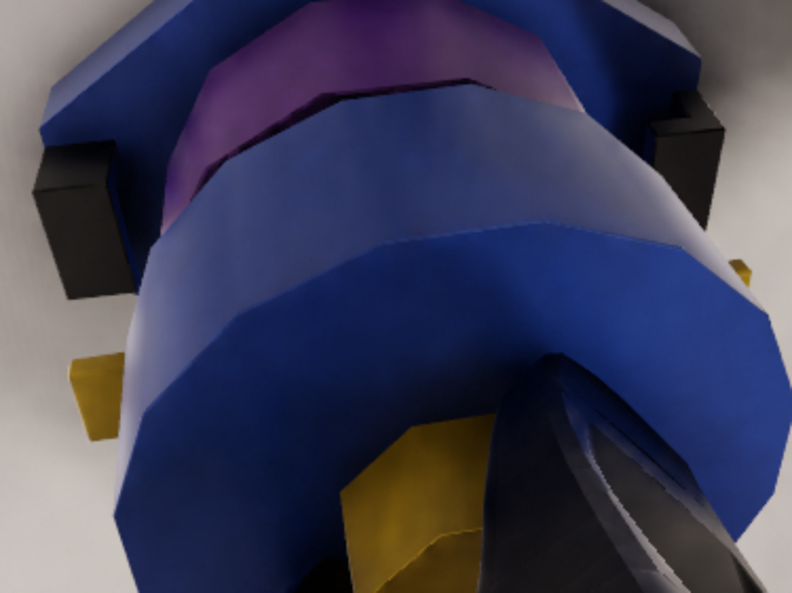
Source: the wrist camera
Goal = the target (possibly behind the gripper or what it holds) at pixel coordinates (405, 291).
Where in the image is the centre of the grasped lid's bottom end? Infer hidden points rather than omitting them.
[418, 340]
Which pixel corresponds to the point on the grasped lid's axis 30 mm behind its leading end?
[475, 533]
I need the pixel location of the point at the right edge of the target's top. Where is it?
[643, 243]
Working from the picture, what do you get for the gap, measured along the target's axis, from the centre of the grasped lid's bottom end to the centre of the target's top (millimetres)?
6 mm
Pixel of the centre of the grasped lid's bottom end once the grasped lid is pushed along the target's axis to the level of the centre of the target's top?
[411, 306]
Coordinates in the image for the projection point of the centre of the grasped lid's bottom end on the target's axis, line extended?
[412, 325]
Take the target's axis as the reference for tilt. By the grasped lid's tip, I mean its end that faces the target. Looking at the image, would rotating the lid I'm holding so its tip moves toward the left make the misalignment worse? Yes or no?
Yes
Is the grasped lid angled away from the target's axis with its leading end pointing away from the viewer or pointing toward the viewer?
Away
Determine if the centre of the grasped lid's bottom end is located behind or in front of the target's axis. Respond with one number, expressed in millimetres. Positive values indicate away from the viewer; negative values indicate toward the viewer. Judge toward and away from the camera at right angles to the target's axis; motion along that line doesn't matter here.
3
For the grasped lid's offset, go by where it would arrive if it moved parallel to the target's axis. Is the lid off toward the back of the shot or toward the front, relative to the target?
Toward the back
